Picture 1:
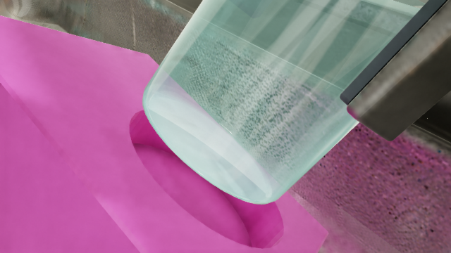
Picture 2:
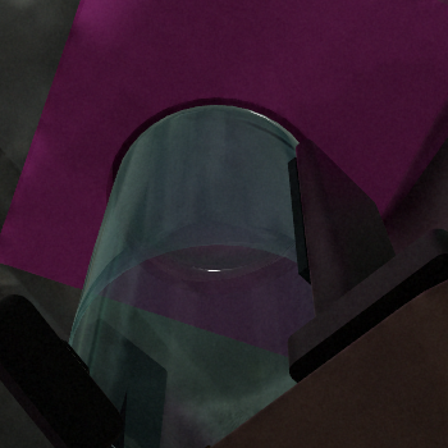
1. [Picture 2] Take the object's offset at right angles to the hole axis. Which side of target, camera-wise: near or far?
Near.

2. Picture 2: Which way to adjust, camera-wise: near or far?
Far.
